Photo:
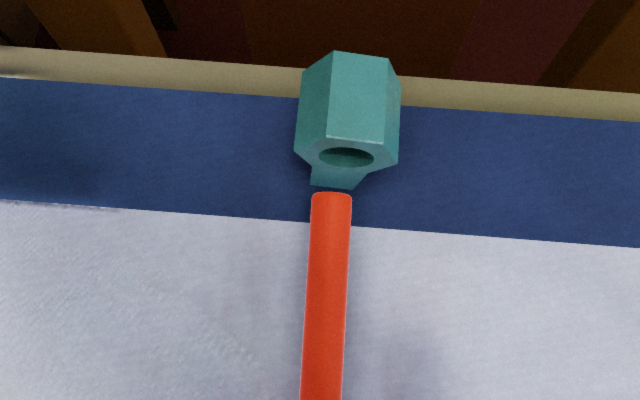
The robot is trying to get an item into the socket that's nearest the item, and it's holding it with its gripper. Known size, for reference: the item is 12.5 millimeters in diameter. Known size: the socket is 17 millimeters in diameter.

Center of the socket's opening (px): (346, 158)
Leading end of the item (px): (332, 195)
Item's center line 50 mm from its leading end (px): (322, 363)
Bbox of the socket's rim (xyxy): [318, 147, 374, 167]
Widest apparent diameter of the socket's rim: 56 px
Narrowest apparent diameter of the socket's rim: 20 px
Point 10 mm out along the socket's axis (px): (343, 189)
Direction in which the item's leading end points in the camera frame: [0.06, -0.98, 0.17]
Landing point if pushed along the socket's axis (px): (334, 163)
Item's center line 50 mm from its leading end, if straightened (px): (317, 365)
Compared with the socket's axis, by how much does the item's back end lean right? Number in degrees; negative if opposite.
+1
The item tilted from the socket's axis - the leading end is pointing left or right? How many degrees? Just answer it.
Left, 1 degree
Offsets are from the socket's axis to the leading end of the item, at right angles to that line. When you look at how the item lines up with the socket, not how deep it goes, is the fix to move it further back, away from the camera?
No
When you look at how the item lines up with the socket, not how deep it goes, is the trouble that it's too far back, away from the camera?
Yes
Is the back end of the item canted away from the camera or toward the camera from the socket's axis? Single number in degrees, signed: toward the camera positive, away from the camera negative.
-5
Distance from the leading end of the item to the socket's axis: 6 mm
